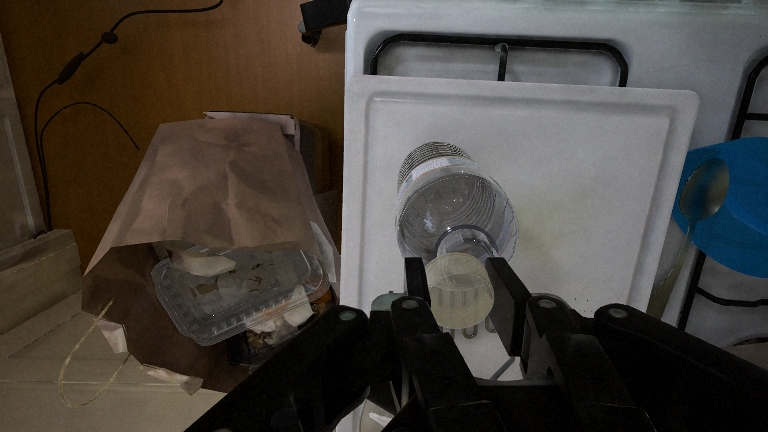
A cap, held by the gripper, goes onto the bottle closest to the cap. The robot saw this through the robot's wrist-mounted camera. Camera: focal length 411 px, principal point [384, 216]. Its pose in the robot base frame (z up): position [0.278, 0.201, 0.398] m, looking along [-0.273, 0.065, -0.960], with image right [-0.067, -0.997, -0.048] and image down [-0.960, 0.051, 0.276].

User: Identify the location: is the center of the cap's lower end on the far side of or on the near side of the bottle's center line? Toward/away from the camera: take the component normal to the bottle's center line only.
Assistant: far side
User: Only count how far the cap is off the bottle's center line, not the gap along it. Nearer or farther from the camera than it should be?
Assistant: farther
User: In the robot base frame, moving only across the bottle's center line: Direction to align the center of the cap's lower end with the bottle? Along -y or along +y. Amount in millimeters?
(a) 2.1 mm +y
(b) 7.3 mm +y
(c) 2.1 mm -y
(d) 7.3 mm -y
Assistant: d
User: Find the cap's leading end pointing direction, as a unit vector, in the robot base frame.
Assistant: [0.14, 0.04, -0.99]
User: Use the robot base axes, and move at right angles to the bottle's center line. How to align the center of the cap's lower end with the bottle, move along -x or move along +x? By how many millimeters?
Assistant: 4.0 mm +x
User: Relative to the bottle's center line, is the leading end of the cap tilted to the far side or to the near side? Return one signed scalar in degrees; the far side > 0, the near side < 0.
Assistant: -9
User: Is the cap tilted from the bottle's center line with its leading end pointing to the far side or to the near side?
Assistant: near side
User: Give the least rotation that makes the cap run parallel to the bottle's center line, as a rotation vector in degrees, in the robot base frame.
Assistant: [-2, 8, 0]
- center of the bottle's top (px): [469, 265]
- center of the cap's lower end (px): [453, 282]
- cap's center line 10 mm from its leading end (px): [457, 296]
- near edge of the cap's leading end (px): [444, 253]
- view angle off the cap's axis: 35°
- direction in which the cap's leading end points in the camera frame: [0.00, -0.41, 0.91]
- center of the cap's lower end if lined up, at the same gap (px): [471, 272]
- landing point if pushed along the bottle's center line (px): [451, 274]
